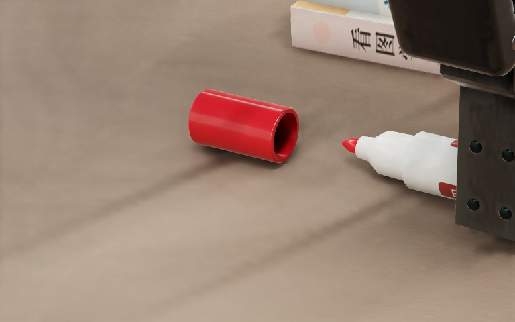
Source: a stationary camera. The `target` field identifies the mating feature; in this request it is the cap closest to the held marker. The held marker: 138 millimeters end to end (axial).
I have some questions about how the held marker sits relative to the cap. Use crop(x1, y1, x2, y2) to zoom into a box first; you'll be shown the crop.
crop(160, 10, 410, 260)
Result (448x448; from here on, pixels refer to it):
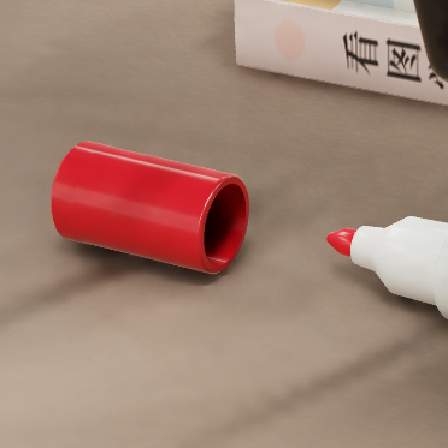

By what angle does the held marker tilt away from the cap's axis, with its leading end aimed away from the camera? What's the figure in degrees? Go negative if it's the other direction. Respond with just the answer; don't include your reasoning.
4

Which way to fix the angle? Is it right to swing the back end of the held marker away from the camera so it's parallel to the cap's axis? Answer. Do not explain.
Yes

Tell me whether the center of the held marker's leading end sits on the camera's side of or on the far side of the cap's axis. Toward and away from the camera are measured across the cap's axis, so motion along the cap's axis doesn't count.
Far side

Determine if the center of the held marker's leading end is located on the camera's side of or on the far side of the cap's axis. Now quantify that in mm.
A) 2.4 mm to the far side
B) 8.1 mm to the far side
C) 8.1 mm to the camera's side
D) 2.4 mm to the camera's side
B

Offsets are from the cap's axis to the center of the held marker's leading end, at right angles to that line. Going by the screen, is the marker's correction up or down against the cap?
The correction is down on the screen.

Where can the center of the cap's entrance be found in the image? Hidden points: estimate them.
(225,224)

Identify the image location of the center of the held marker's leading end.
(329,237)

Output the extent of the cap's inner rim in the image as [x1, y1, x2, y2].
[203, 183, 245, 265]

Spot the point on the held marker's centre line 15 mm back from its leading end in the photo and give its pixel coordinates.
(408,256)

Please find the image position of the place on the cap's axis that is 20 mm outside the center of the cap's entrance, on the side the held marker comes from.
(333,250)

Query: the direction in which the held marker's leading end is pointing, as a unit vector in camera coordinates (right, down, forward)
[-0.82, -0.21, 0.53]

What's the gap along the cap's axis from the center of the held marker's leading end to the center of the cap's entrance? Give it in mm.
14.9 mm

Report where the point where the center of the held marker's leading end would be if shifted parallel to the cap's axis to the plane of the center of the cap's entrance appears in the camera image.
(249,219)
